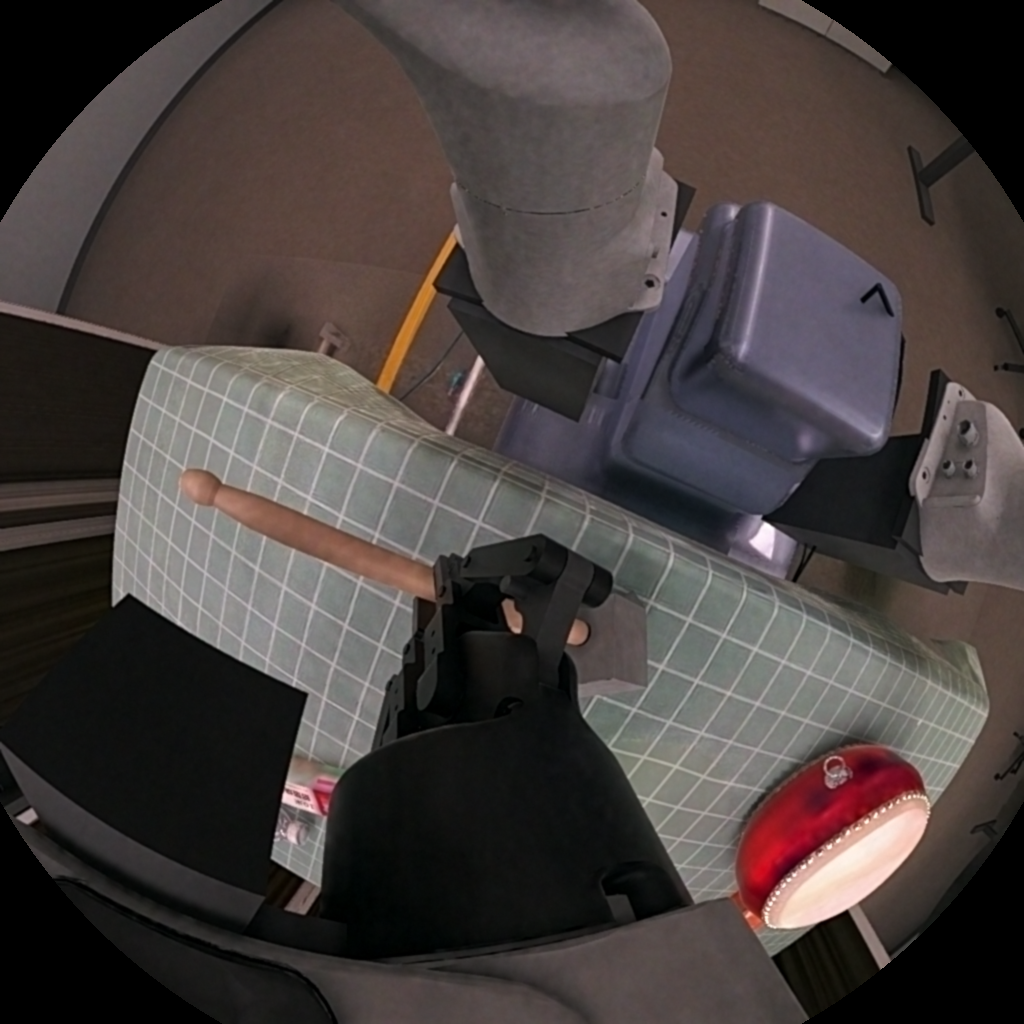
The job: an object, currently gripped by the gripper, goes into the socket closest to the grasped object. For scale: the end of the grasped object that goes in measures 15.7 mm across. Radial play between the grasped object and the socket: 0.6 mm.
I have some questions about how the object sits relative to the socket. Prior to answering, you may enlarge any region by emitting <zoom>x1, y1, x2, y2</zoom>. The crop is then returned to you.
<zoom>530, 590, 630, 690</zoom>
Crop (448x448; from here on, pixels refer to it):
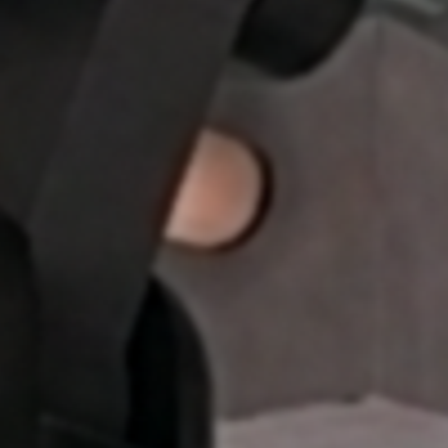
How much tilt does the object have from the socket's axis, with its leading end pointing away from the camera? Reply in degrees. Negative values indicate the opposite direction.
2
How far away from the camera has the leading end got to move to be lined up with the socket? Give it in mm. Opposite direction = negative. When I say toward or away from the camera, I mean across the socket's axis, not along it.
1.8
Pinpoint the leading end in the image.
(228, 195)
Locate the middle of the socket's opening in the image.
(229, 195)
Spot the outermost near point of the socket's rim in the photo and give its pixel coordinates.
(268, 210)
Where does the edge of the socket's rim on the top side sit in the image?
(251, 142)
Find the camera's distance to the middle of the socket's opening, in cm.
26.8 cm
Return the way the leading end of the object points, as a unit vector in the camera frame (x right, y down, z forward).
[0.76, 0.39, 0.52]
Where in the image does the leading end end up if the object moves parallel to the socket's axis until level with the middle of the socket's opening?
(237, 199)
